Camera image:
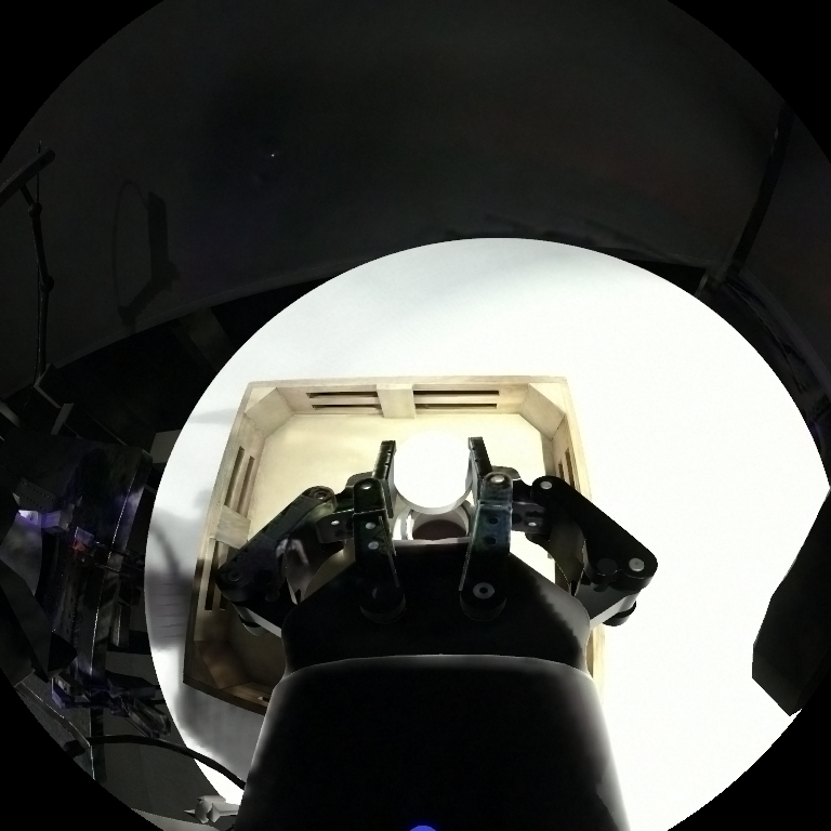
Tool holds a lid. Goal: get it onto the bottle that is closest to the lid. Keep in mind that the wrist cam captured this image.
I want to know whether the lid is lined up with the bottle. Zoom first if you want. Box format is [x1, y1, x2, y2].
[330, 390, 530, 590]
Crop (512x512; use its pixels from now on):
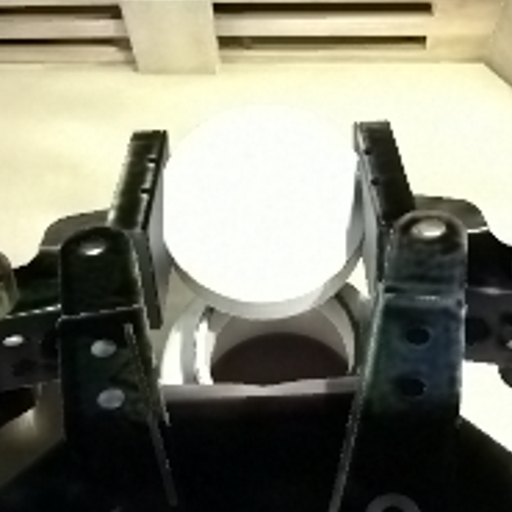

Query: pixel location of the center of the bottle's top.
[278, 346]

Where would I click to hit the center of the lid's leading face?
[264, 220]

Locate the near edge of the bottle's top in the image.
[285, 429]

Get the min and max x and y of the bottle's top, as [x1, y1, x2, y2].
[194, 267, 362, 429]

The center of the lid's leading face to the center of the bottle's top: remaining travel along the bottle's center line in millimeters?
Can't tell exactly when looking along the axis: roughly 5 to 24 mm. A look from the side would settle it.

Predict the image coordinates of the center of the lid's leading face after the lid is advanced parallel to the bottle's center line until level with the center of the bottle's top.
[267, 253]

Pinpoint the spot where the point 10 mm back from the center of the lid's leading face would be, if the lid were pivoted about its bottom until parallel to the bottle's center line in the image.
[263, 199]

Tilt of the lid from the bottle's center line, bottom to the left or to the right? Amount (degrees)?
right, 0.1°

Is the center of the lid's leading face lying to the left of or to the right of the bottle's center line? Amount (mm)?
left, 0.7 mm

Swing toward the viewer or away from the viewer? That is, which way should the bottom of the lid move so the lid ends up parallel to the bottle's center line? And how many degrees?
toward, 1.1°

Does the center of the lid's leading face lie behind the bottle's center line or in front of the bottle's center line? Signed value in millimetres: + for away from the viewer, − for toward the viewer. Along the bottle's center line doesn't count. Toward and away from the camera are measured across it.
20.8

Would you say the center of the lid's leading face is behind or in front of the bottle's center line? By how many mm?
behind, 20.8 mm
